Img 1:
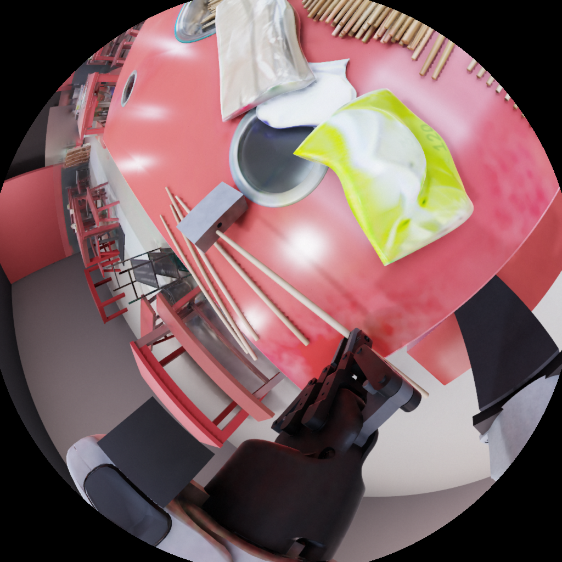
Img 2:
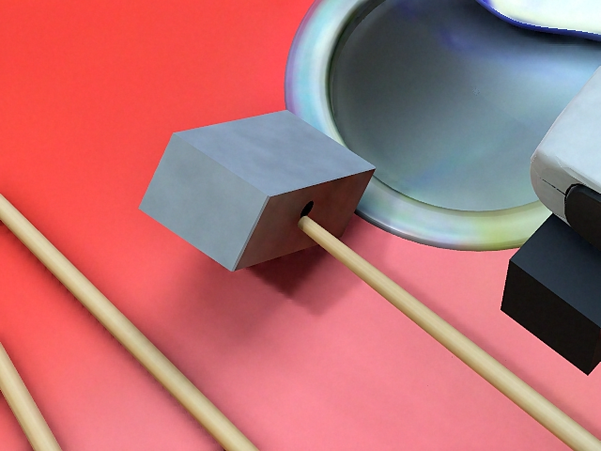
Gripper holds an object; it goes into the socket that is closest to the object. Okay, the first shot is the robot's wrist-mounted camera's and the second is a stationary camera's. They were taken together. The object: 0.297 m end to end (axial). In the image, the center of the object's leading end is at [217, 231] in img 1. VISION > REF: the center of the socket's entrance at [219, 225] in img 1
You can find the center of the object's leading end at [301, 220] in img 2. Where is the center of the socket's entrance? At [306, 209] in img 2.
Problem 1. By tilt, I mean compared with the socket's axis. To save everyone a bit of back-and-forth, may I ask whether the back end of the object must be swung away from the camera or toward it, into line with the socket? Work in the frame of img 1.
Toward
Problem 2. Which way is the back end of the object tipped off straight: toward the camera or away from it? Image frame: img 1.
The back end is tipped away from the camera.
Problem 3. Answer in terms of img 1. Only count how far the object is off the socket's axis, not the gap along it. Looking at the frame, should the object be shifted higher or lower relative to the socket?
Higher
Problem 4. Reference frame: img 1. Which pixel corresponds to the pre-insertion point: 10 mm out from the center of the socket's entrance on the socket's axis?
[225, 229]
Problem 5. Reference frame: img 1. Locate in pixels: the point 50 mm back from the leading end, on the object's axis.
[252, 259]
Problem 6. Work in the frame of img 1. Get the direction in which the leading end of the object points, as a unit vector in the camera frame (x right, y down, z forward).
[-0.78, -0.61, 0.12]
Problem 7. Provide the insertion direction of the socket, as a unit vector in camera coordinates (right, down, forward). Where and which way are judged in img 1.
[-0.76, -0.61, 0.22]
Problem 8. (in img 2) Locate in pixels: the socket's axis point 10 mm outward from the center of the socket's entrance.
[333, 227]
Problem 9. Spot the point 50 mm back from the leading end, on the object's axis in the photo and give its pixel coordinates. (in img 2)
[430, 322]
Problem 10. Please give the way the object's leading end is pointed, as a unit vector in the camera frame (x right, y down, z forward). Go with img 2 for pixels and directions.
[-0.76, -0.60, 0.27]
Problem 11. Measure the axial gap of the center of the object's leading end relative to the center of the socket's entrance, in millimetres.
2.2 mm
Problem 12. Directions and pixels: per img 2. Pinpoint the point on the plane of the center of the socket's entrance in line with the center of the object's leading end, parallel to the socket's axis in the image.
[295, 216]
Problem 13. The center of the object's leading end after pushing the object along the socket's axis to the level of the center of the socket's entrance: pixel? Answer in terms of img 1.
[215, 230]
